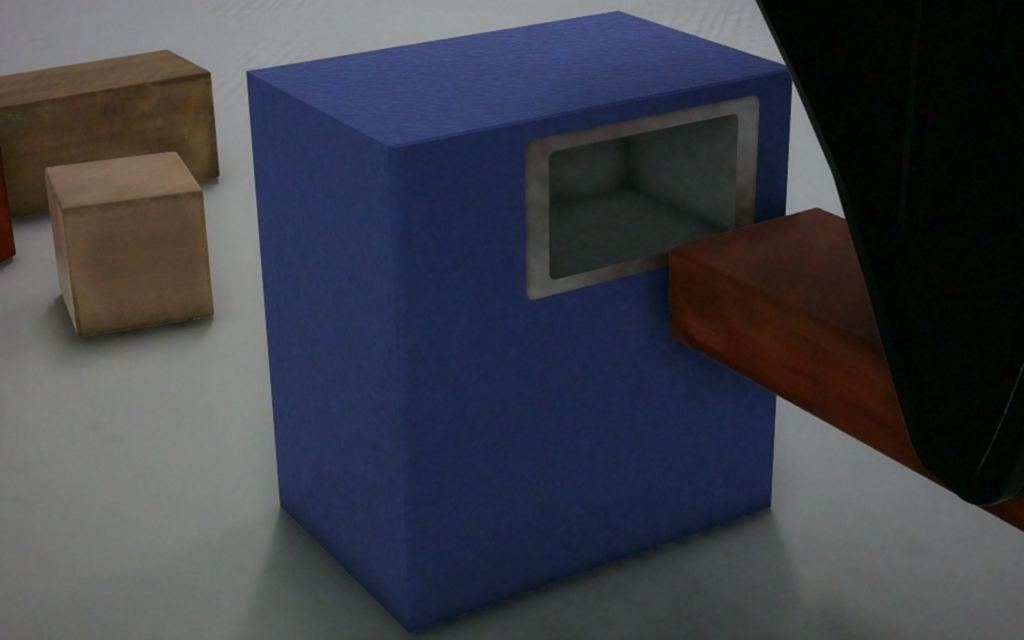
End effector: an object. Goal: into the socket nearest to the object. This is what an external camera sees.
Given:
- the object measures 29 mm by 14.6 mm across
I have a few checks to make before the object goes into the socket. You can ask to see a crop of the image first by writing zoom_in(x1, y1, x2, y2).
zoom_in(460, 0, 1010, 550)
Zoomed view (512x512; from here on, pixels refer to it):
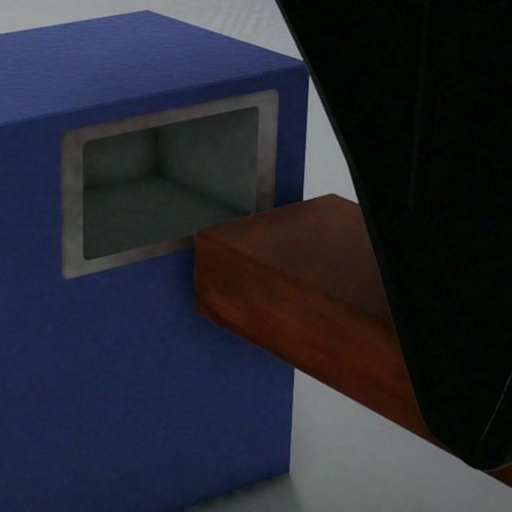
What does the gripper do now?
Move the object 3.8 mm up in the image and 19.0 mm towards the camera. Then slide it straight in.
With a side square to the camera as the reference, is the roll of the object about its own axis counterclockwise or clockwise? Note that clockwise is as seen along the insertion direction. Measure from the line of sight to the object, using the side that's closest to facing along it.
Counterclockwise
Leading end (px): [263, 251]
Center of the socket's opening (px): [172, 182]
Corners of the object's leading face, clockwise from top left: [192, 229], [332, 190], [329, 271], [191, 313]
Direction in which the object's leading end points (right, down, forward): [-0.53, -0.33, 0.78]
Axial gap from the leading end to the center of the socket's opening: 5.7 mm
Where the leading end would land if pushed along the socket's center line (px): [241, 240]
